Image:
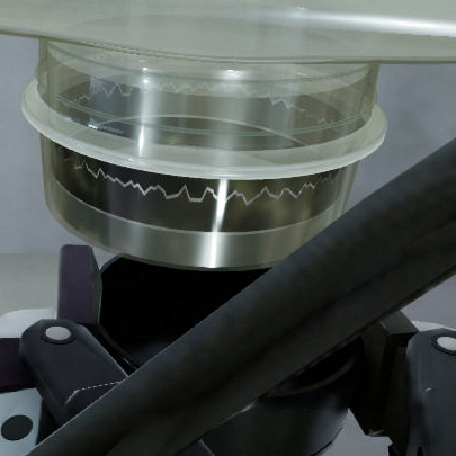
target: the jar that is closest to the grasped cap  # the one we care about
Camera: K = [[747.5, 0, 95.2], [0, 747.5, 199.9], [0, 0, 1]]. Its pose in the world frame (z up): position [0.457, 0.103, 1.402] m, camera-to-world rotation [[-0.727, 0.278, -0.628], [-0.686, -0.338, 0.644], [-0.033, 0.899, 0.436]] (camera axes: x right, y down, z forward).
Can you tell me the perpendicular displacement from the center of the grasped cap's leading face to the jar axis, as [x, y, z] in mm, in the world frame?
[15.8, -1.5, 0.0]
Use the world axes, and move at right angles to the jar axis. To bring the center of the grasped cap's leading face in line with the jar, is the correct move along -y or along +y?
-y
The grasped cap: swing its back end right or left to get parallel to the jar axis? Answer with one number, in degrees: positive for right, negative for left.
+2
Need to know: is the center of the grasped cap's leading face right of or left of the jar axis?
right
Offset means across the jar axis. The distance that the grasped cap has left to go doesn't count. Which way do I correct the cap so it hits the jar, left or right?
left
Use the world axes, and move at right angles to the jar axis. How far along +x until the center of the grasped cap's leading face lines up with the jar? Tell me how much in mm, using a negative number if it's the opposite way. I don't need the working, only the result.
+15.8
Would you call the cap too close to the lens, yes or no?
No
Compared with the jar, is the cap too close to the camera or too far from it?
Too far
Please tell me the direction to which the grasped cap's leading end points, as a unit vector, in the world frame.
[-0.01, -0.03, -1.00]
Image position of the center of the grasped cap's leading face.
(222,304)
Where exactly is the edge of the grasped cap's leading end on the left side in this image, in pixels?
(87,283)
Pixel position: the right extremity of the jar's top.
(342,212)
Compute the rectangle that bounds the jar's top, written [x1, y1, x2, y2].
[44, 142, 340, 271]
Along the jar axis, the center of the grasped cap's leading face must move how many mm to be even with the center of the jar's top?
29.3 mm
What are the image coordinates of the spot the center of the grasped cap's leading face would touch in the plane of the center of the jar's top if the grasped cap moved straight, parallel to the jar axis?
(240,169)
